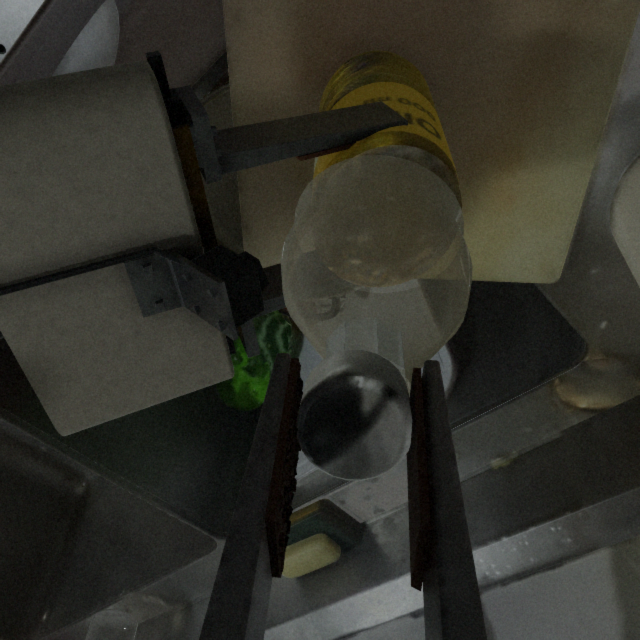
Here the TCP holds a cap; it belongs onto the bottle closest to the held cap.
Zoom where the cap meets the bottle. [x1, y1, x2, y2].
[260, 290, 450, 480]
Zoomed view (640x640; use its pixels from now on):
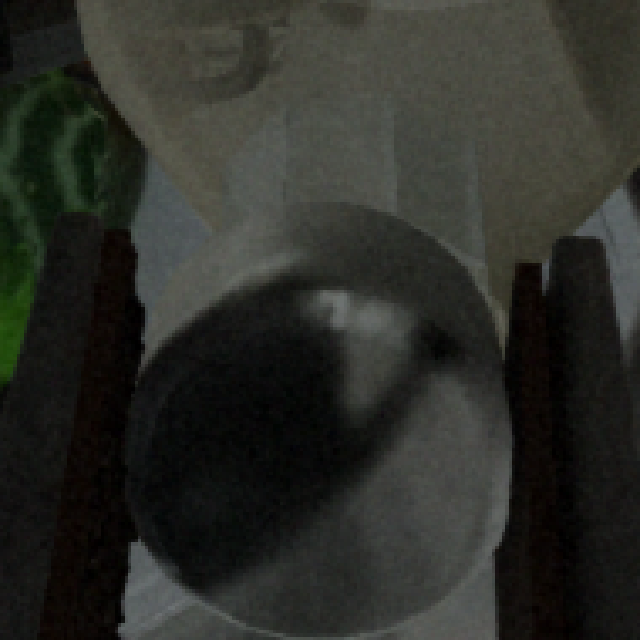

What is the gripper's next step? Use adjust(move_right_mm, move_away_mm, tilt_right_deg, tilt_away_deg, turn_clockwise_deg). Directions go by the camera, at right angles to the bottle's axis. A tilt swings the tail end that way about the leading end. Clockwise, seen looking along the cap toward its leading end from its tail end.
adjust(3.0, 0.6, 1, 22, 0)
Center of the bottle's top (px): [356, 317]
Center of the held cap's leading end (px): [321, 368]
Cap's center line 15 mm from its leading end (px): [318, 451]
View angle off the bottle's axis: 46 deg
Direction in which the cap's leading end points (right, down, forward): [0.07, -0.31, 0.95]
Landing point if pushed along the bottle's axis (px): [322, 312]
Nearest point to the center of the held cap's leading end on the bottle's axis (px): [357, 373]
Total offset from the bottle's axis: 3.0 mm
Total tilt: 22 deg
